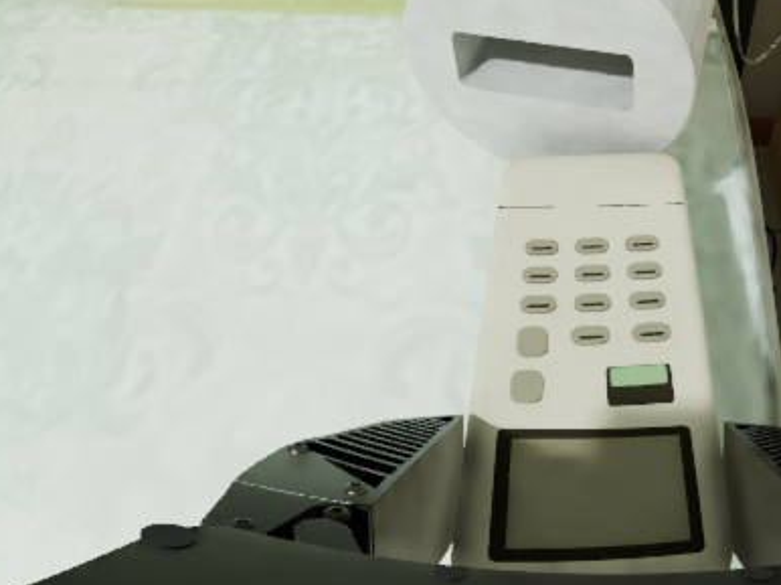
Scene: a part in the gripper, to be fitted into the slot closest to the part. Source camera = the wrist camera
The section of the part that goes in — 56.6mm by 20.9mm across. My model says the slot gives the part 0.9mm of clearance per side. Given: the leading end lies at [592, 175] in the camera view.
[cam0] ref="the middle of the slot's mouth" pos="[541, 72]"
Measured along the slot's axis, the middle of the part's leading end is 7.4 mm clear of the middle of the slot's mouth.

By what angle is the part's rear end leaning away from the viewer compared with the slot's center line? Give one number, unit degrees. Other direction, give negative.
-12

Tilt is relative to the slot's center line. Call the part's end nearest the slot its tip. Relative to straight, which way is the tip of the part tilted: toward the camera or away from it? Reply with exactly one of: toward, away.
away

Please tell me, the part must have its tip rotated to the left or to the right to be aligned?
To the right.

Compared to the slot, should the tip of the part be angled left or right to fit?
Right.

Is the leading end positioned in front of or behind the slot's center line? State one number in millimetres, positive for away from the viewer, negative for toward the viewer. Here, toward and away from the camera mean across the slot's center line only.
28

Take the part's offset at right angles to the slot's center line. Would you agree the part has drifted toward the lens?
No

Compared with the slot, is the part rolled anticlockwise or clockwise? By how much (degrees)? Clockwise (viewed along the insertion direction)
Anticlockwise, 1°
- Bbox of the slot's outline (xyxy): [450, 30, 633, 112]
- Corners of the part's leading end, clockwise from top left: [514, 153], [667, 148], [665, 194], [520, 199]
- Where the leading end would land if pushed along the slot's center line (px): [597, 159]
